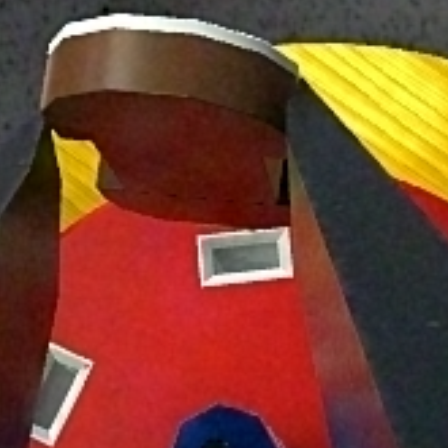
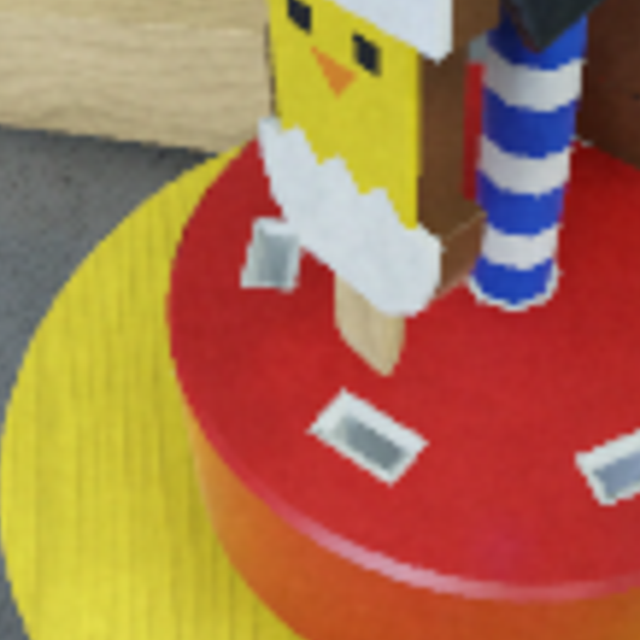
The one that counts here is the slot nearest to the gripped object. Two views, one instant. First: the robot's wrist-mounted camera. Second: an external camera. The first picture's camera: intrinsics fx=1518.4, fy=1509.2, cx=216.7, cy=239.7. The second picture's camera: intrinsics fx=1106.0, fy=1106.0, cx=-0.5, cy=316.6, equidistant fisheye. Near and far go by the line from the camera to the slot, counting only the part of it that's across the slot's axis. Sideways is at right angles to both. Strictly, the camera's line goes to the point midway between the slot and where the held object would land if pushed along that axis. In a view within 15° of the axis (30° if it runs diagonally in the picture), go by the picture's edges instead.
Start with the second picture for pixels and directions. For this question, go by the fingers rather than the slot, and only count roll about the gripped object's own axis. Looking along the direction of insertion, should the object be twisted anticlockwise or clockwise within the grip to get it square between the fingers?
anticlockwise
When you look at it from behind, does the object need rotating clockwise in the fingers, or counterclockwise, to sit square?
counterclockwise
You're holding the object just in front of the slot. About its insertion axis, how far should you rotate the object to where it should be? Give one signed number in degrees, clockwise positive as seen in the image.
-12°
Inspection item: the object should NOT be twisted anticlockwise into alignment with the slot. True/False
False
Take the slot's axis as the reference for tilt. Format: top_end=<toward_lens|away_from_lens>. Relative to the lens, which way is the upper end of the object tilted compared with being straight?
top_end=away_from_lens
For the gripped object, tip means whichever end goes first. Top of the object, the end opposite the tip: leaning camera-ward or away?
Away
